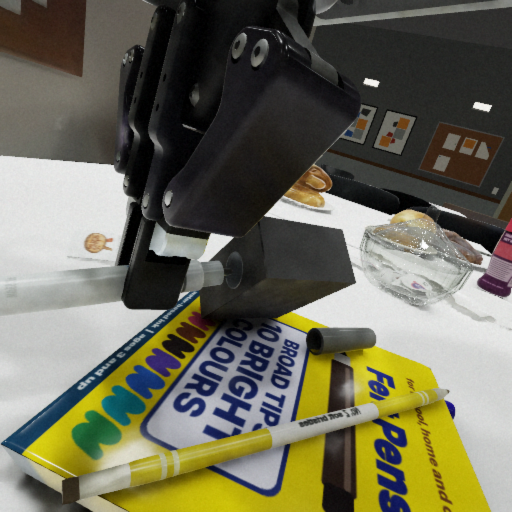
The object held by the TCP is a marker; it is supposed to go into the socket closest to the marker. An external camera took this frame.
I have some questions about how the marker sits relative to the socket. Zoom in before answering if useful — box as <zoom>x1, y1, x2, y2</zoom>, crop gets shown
<zoom>150, 220, 250, 320</zoom>
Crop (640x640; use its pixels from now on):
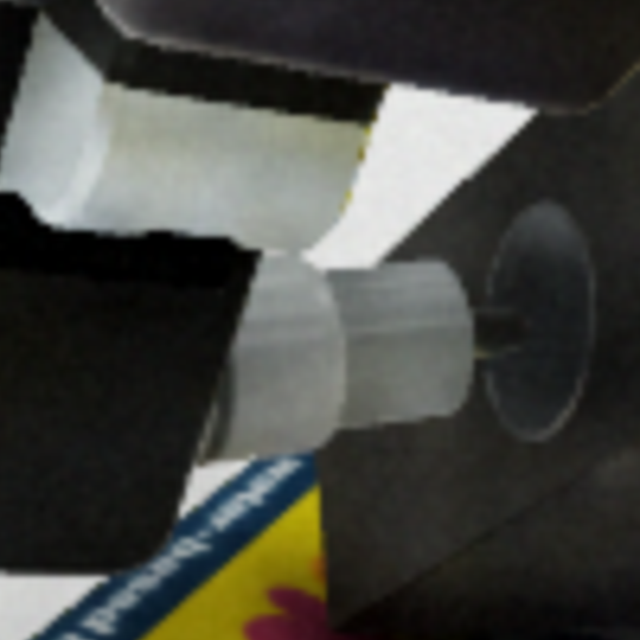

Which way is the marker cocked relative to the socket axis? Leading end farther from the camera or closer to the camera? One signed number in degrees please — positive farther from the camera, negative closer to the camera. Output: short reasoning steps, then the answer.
If it were straight, the marker would be seen about 62° from end-on
It's seen about 61° from end-on
Its tail end leans 62 - 61 = 1° closer to the camera, so its leading end points farther from the camera
Answer: 1

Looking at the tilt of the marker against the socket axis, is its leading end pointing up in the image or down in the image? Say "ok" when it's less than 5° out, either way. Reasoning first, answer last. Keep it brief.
Leading end at (528, 327)
20 mm back along its center line: (286, 354)
If it were straight, that would be at (282, 311)
The difference has a component of 42.7 px down in the image
At about 13.9 px/mm, that's 42.7 / 13.9 = 3.1 mm
Its tail end leans asin(3.1 / 20) = 9° that way, so its leading end points up in the image
Answer: up
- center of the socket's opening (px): (536, 321)
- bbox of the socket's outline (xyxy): [486, 211, 590, 432]
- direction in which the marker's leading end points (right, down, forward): [0.83, -0.07, 0.55]

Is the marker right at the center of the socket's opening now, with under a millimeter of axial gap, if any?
yes
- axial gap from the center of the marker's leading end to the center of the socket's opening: 0.7 mm
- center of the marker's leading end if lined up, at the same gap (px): (527, 320)
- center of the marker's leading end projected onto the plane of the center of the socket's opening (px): (536, 328)
